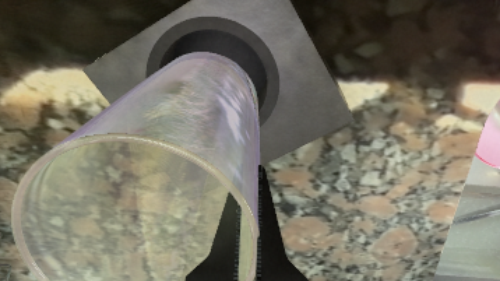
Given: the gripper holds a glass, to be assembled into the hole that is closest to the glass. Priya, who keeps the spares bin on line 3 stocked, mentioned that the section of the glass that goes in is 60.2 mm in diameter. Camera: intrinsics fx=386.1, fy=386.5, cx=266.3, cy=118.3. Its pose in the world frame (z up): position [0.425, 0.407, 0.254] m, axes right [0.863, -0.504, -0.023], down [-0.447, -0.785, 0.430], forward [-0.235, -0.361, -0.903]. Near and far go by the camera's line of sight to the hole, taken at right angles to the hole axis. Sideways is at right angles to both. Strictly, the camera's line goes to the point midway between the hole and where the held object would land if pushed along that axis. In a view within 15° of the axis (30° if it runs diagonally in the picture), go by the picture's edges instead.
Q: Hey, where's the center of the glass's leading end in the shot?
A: [206, 101]
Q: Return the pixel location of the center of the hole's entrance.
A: [212, 84]
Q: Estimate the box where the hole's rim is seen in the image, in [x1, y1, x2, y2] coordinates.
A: [158, 29, 267, 132]
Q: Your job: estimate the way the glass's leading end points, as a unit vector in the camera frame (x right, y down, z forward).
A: [0.03, -0.40, 0.91]
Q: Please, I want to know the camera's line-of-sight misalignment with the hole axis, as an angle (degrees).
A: 22
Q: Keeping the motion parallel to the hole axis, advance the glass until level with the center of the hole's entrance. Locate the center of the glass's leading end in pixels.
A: [210, 91]
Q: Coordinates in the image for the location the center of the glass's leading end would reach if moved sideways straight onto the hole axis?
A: [208, 93]
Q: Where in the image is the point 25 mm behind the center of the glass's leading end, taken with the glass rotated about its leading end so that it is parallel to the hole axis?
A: [198, 121]
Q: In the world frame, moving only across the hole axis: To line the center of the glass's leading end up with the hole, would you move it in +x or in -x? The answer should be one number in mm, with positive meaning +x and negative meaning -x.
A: 3.5
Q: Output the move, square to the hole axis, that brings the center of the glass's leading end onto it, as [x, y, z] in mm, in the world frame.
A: [3.5, 3.2, 0.0]
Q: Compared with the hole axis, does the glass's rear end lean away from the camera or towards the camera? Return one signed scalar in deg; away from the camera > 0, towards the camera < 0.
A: -1
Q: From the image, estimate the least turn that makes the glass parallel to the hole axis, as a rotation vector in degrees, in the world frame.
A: [2, 0, 0]
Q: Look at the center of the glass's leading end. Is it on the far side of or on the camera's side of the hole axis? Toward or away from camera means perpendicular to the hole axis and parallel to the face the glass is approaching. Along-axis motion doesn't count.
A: Far side
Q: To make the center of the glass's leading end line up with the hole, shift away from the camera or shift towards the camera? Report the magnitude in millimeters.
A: 4.7 mm towards
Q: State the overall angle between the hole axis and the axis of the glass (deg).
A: 2
